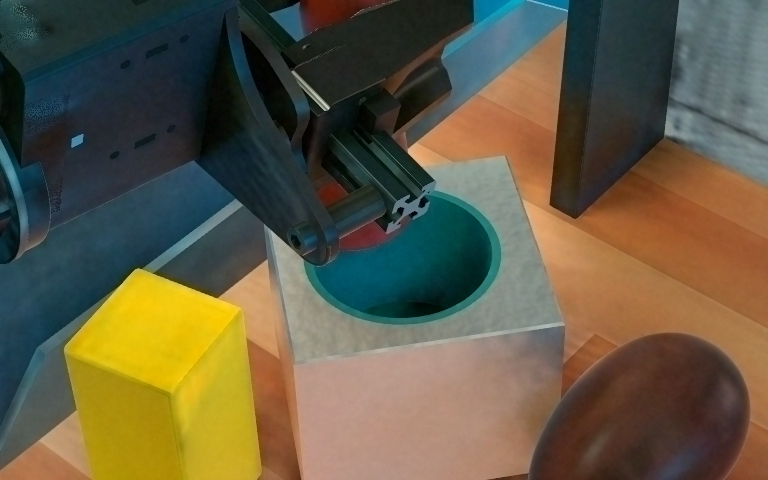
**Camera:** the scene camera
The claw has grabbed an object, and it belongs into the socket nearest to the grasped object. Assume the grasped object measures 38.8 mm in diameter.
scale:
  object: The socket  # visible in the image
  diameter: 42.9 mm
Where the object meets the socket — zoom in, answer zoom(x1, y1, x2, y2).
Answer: zoom(120, 0, 590, 470)
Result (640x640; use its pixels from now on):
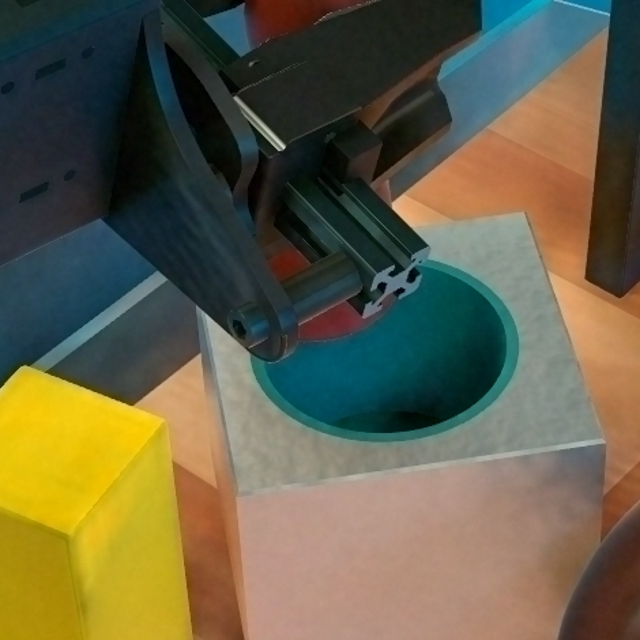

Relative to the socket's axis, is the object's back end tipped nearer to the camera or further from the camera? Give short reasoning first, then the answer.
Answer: If it were straight, the object would be seen about 48° from end-on
It's seen about 46° from end-on
Its back end leans 48 - 46 = 2° nearer to the camera, so its bottom points further from the camera
=> nearer

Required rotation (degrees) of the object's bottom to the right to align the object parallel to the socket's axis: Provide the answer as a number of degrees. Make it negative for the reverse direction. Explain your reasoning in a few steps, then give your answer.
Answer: Bottom at (290, 263)
50 mm back along its center line: (337, 42)
If it were straight, that would be at (276, 30)
The difference has a component of 60.4 px to the right
At about 6.27 px/mm, that's 60.4 / 6.27 = 9.6 mm
Its back end leans asin(9.6 / 50) = 11° that way, so its bottom points to the left
=> 11

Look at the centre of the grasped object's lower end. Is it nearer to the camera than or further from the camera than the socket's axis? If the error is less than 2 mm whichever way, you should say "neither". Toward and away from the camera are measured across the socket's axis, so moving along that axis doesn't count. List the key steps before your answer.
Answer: Bottom at (290, 263), socket at (384, 344)
Gap along the axis ≈ 12.2 mm
Pushed straight in, it lands at (293, 314)
Its miss has a component of 34.5 px further from the camera
Scale that way ≈ 3.92 px/mm
Offset = 34.5 / 3.92 = 8.8 mm
=> further
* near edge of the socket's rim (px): (389, 433)
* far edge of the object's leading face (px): (289, 187)
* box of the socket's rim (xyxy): [262, 262, 507, 433]
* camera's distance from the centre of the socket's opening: 42.0 cm
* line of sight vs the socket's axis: 46°
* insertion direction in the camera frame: [0.03, 0.72, 0.69]
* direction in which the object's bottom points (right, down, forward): [-0.17, 0.69, 0.71]
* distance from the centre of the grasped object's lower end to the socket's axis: 18.0 mm
